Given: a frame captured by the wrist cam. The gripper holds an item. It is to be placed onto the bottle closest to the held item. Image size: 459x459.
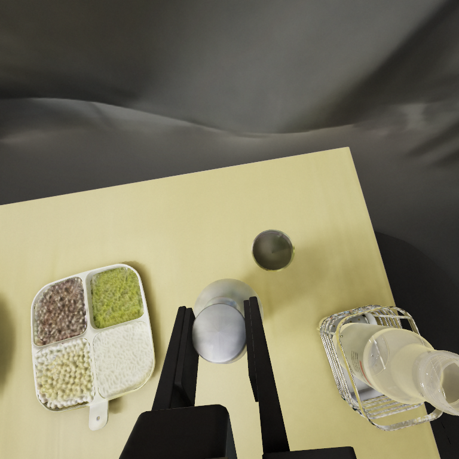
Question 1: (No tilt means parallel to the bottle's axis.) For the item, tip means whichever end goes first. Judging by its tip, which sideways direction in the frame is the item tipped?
Right
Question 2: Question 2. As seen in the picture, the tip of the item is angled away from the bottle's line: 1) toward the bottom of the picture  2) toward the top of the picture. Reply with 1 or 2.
1
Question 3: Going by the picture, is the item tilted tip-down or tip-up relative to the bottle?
tip-down
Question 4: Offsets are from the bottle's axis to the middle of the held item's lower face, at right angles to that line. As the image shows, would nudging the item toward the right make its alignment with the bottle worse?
Yes
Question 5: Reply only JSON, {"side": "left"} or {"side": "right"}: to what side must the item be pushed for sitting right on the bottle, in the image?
{"side": "left"}
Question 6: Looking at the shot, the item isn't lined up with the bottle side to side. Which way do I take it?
Left
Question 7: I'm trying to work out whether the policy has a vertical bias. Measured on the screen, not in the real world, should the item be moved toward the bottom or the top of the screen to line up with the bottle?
Top
